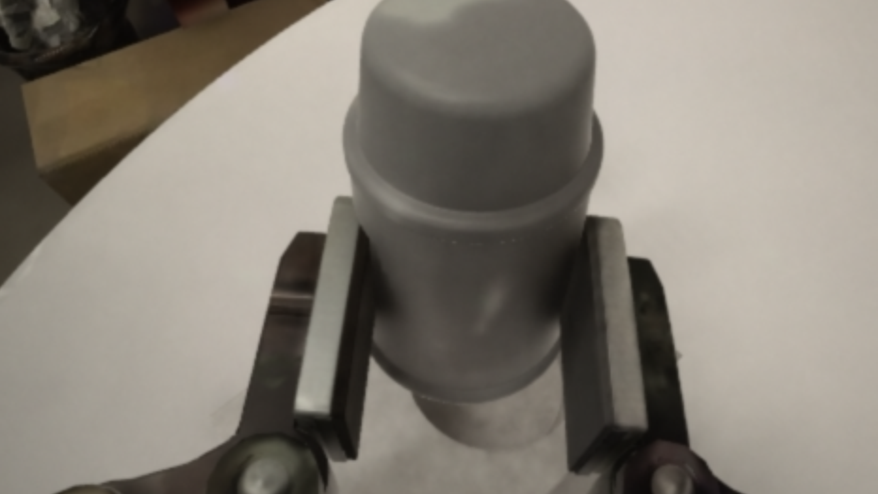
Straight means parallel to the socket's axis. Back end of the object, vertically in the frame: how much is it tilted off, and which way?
10.3°, up
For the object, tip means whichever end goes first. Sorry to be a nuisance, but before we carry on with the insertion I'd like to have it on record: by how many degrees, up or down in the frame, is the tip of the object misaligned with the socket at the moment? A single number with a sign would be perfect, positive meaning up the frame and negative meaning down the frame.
-10.3°
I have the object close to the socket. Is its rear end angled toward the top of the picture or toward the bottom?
Top
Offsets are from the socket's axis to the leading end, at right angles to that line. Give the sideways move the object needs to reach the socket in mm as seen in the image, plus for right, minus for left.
+9.4 mm
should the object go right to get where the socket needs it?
yes
